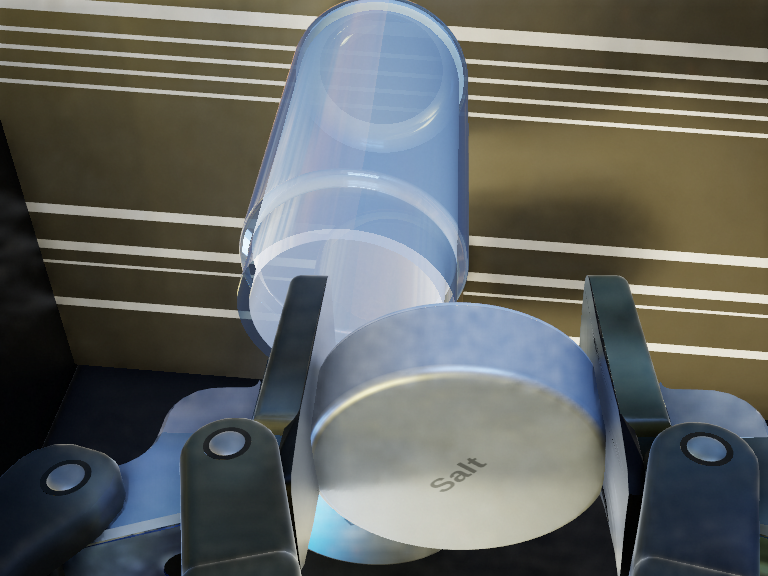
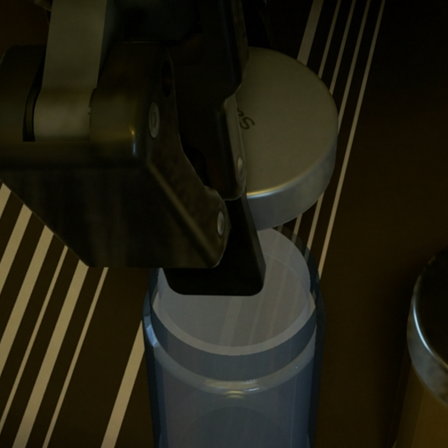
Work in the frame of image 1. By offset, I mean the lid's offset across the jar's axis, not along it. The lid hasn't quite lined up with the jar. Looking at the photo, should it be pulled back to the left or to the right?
It should be pulled back to the left.

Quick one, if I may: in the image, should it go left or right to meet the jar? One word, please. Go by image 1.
left

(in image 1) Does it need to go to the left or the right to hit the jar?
left

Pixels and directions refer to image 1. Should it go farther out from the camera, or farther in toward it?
Farther out from the camera, 3.9 mm.

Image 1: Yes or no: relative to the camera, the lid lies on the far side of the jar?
No

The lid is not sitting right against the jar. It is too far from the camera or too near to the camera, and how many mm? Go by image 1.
Too near to the camera, by 3.9 mm.
